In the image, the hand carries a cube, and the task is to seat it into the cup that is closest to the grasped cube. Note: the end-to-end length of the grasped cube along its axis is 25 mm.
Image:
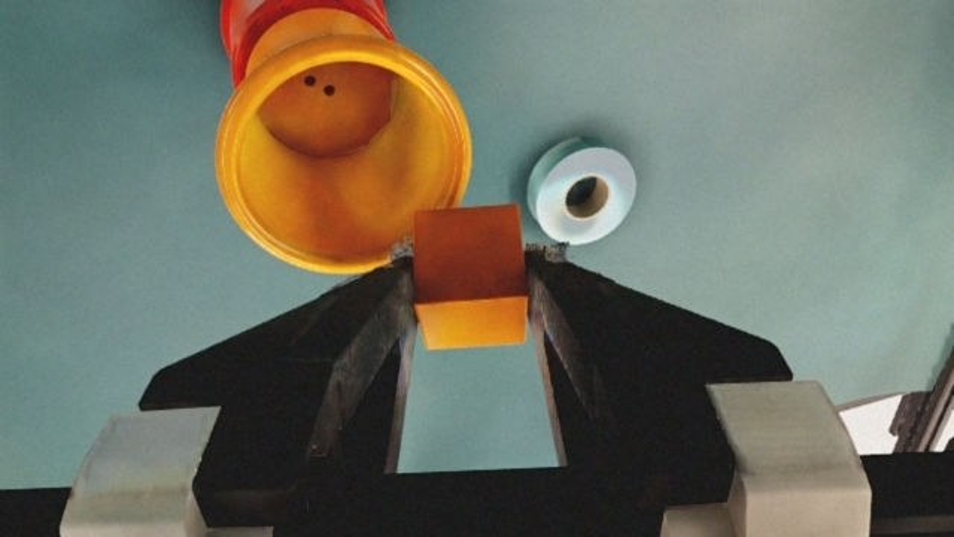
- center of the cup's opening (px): (351, 168)
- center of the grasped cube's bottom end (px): (468, 234)
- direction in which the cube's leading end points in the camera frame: [-0.05, -0.86, 0.50]
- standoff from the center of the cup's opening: 8 mm
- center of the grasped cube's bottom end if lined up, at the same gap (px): (355, 182)
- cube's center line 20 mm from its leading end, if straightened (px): (491, 278)
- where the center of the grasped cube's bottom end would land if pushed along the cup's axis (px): (460, 219)

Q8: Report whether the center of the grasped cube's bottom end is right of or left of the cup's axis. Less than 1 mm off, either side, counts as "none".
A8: right

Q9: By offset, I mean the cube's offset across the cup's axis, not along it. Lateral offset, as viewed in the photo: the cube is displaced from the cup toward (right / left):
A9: Right

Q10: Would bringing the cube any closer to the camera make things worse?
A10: No

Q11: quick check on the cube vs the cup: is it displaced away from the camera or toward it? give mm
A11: away from the camera, 25 mm

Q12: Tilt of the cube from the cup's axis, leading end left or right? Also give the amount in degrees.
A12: right, 18.7 deg

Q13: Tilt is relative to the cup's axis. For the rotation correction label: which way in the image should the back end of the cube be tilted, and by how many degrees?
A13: Right, 18.7°

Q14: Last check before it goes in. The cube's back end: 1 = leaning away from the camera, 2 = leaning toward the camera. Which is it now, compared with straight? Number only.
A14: 1

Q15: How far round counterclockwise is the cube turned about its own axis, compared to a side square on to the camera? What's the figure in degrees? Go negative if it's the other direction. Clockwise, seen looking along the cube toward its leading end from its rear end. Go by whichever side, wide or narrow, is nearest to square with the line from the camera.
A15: 1.1
